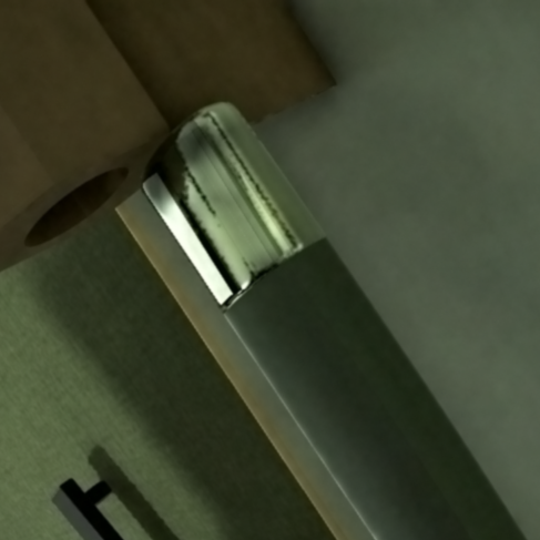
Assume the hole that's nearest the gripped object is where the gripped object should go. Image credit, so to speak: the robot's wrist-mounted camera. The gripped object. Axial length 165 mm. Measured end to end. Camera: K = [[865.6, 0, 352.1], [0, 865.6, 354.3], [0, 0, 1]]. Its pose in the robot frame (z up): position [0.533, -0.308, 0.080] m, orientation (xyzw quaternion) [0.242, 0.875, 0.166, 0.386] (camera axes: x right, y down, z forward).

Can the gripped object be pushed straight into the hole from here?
No. Swing the gripped object's tail end 5° to the far side, pivoting on its leading end. Move the gripped object 1.30 cm left and 0.45 cm to the far side. Then push it straight in.
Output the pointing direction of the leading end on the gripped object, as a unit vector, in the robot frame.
[0.07, -1.00, -0.06]
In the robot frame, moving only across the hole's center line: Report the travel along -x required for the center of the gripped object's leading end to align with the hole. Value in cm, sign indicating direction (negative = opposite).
-1.11
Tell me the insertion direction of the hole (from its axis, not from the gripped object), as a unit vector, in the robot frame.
[0.00, -1.00, 0.00]
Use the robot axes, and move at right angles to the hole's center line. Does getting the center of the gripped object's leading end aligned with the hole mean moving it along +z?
yes
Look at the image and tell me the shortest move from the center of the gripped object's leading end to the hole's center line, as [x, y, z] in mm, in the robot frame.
[11.1, 0.0, 8.1]
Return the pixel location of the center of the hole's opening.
(76, 208)
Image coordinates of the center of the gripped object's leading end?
(181, 141)
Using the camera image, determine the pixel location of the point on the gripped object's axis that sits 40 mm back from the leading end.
(396, 462)
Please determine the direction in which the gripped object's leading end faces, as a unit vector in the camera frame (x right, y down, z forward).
[-0.56, -0.83, -0.01]
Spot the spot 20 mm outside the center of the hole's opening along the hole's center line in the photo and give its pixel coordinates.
(183, 363)
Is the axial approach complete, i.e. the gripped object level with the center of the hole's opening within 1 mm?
yes
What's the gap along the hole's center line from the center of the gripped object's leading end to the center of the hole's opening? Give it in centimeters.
0.09 cm
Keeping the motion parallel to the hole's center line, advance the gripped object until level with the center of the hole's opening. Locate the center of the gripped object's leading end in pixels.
(175, 133)
